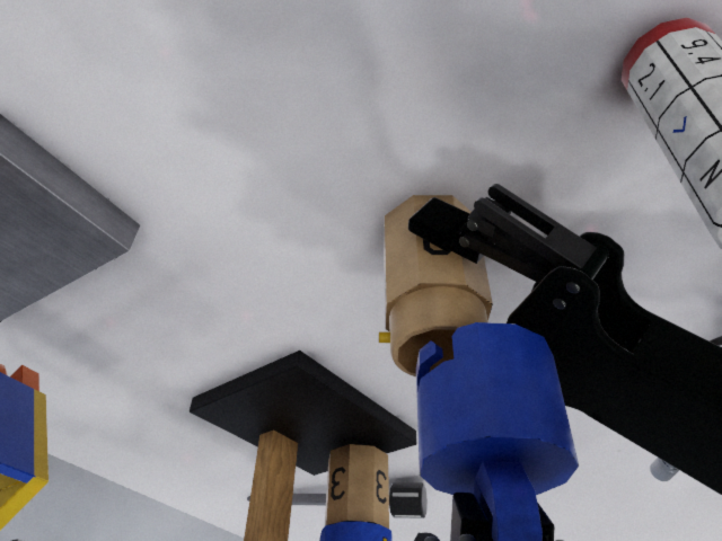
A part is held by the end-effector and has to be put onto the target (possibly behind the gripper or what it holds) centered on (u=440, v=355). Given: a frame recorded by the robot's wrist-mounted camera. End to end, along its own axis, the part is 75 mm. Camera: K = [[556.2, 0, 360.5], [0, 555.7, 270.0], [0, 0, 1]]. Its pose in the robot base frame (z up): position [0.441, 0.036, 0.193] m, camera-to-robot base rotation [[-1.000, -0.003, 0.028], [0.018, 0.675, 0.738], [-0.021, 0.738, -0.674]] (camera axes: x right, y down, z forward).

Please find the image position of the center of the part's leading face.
(482, 362)

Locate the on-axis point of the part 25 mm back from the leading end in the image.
(491, 425)

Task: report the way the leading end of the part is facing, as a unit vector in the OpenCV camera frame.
[0.04, -0.74, 0.68]

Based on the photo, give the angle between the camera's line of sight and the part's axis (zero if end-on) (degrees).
57.2

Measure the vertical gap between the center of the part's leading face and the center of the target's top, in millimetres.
7.2

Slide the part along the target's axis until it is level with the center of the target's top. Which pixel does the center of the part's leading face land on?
(480, 345)

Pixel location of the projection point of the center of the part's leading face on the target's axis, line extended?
(442, 371)

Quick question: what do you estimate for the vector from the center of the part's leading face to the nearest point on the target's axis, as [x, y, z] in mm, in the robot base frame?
[14.2, 6.5, 0.0]

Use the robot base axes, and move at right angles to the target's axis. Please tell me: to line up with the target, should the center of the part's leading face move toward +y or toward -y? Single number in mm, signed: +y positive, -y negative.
+6.5

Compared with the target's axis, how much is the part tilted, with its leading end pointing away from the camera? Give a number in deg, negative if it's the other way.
+0.3

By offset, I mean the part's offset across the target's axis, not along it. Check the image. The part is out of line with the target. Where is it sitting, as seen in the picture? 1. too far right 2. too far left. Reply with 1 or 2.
1

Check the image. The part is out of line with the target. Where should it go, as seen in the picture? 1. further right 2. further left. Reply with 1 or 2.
2

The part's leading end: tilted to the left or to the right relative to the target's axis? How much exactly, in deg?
0.9° right

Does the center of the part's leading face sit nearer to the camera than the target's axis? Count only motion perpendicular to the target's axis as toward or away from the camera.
yes

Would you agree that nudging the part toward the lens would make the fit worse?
Yes
